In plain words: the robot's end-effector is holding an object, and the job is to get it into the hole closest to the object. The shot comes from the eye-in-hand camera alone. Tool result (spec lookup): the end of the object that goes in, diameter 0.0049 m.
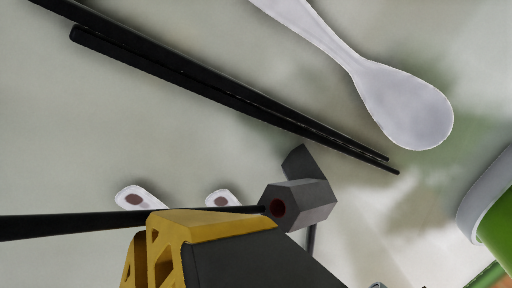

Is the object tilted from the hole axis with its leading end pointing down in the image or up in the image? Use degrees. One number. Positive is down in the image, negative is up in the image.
5

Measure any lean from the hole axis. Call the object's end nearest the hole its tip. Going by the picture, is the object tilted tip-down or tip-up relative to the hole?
tip-down

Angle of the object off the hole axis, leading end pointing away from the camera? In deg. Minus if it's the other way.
0

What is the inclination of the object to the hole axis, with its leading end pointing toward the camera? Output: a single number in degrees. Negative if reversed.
0

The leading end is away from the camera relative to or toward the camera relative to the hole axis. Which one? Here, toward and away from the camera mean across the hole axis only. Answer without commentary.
away

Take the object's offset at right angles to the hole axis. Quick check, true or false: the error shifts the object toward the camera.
False
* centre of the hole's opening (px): [277, 208]
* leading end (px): [263, 208]
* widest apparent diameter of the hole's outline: 18 px
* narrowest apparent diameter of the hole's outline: 15 px
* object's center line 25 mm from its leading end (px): [230, 211]
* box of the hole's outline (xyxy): [270, 199, 285, 217]
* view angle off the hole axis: 34 deg
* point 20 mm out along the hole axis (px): [253, 214]

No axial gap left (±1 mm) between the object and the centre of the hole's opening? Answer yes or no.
yes
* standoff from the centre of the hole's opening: 0.5 mm
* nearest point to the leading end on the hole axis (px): [277, 208]
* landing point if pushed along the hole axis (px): [264, 208]
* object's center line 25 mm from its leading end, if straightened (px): [231, 216]
